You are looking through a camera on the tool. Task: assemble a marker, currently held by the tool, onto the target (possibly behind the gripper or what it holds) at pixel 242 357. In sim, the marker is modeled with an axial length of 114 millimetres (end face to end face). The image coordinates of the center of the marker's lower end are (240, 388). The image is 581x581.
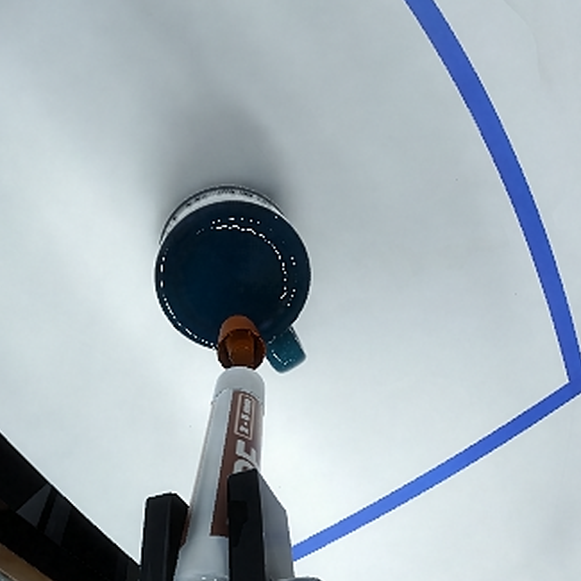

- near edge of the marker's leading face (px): (236, 366)
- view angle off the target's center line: 23 degrees
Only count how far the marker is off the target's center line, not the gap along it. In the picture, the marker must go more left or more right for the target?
More right
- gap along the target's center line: 11 mm
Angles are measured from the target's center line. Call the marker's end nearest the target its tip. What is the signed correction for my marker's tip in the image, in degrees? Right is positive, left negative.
-8°
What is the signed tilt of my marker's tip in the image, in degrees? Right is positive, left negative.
8°
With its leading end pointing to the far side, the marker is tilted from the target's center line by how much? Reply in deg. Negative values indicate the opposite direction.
-1
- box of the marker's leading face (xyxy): [215, 365, 265, 410]
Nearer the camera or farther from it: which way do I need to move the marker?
Nearer the camera.
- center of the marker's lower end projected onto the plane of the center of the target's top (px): (238, 376)
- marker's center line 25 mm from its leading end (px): (235, 426)
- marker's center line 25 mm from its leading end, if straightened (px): (245, 423)
